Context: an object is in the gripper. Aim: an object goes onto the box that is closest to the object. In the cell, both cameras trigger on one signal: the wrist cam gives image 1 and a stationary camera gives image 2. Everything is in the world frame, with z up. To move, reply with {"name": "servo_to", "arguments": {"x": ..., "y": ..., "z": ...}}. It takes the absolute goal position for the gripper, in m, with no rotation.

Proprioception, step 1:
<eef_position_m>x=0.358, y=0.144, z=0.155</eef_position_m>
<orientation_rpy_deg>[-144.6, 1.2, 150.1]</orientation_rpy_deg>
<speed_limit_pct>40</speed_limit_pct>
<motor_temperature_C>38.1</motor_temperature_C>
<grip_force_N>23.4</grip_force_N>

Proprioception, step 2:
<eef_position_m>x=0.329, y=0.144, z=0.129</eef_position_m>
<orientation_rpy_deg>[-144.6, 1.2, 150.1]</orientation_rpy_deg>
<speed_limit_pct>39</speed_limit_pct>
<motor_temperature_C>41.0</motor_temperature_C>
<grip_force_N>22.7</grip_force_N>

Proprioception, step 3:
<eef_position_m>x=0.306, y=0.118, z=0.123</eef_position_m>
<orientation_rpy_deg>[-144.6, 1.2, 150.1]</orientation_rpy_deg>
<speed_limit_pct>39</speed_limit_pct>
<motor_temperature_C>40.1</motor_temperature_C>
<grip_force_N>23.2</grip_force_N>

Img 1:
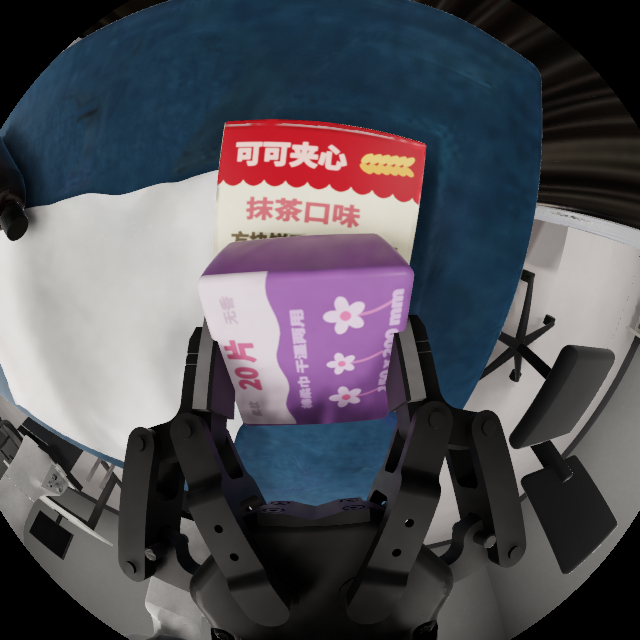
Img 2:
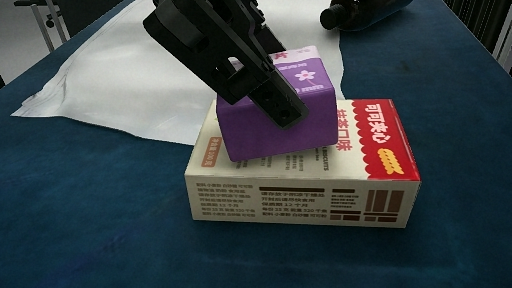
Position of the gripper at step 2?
x=0.329, y=0.144, z=0.129
